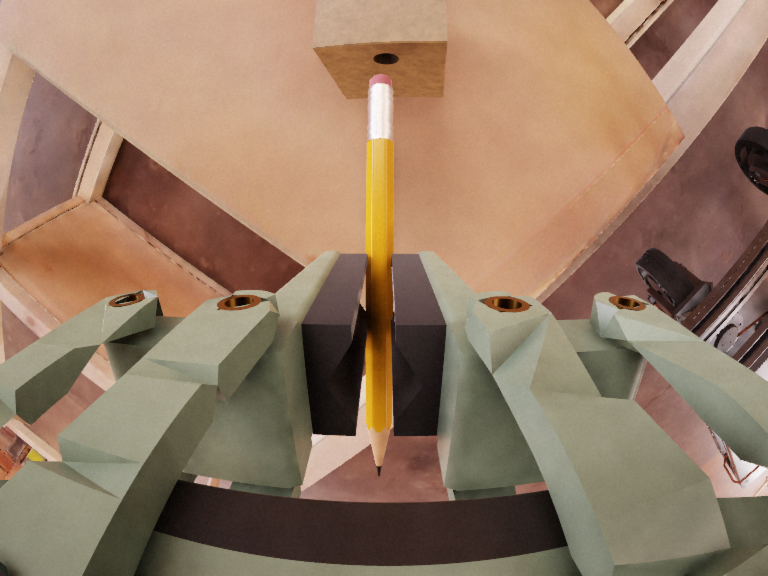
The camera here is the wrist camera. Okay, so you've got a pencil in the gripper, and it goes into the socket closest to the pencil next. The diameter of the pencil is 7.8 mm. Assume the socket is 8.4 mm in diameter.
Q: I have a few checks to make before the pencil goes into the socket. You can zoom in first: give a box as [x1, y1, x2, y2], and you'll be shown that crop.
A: [310, 0, 500, 190]
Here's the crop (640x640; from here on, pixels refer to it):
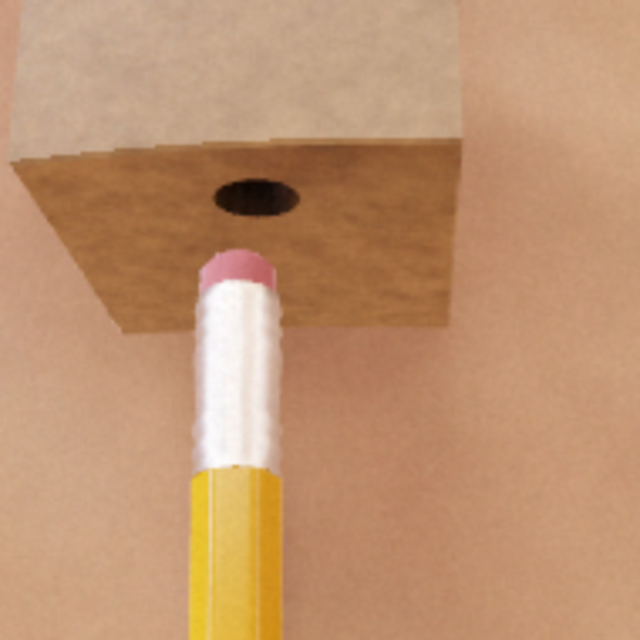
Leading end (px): x=238, y=262
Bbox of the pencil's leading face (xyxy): [201, 244, 276, 279]
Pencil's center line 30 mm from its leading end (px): x=236, y=567
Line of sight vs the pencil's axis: 60°
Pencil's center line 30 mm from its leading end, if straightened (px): x=232, y=574
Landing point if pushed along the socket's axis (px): x=240, y=173

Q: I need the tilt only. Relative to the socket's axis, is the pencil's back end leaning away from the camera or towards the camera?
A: Towards

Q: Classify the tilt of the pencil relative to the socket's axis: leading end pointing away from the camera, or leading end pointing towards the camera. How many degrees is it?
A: Away, 5°

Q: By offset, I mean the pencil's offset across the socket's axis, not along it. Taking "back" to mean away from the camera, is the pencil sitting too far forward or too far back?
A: too far forward

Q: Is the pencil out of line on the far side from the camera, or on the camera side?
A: On the camera side, 5 mm.
